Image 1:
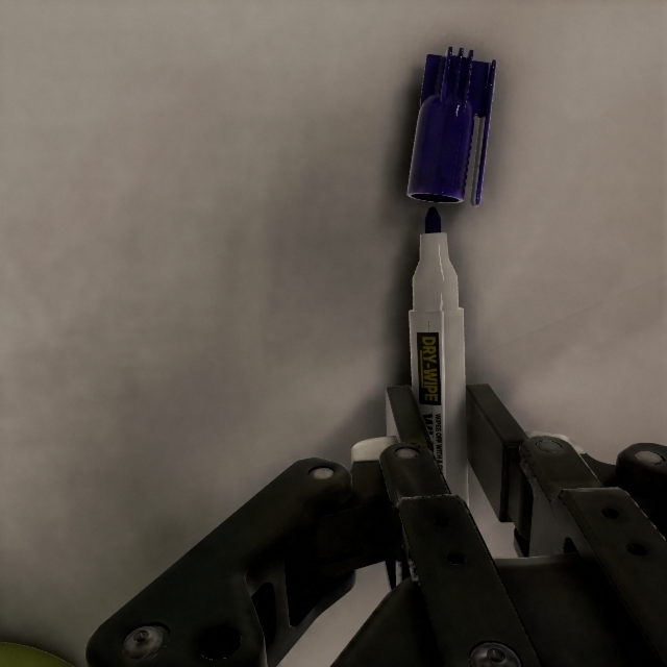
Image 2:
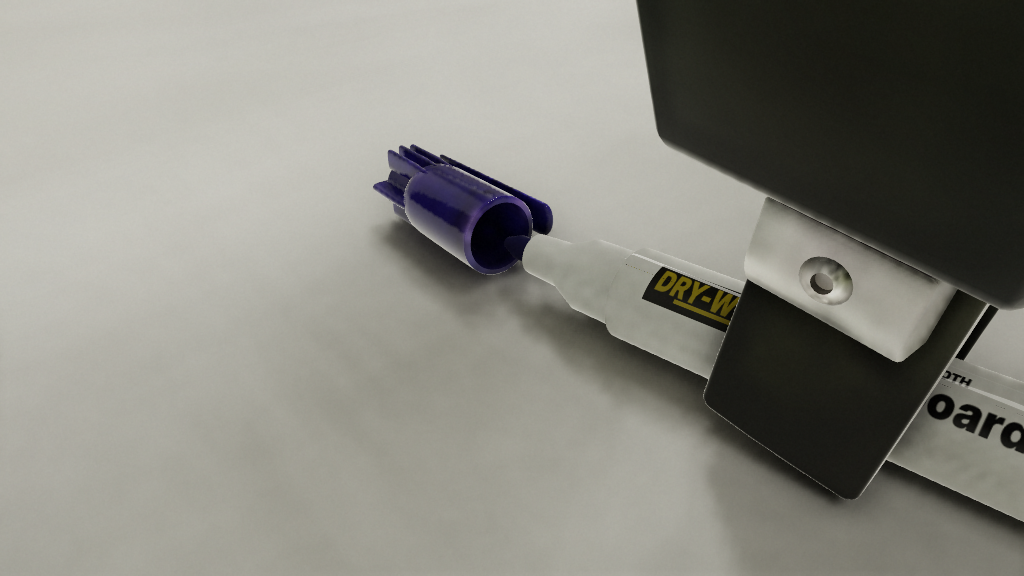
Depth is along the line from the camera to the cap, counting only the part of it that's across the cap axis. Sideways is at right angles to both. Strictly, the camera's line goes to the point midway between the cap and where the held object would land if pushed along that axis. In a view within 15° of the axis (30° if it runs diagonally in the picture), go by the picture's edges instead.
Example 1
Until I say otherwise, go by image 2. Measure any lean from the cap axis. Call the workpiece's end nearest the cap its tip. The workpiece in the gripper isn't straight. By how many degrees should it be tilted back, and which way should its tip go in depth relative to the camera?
8.3°, tip away from the camera
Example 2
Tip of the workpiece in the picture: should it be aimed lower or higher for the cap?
higher
